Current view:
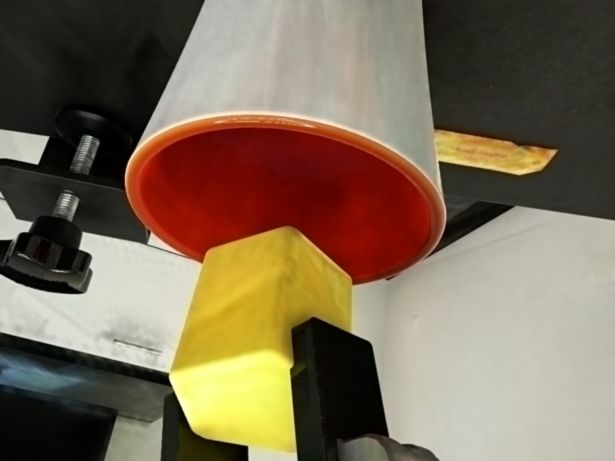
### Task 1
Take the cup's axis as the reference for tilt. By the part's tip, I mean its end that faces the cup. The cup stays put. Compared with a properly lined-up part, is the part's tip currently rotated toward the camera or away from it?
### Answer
The tip is rotated 19.9° away from the camera.
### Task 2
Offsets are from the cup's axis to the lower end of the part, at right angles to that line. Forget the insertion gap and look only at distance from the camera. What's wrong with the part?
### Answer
Too far from the camera.
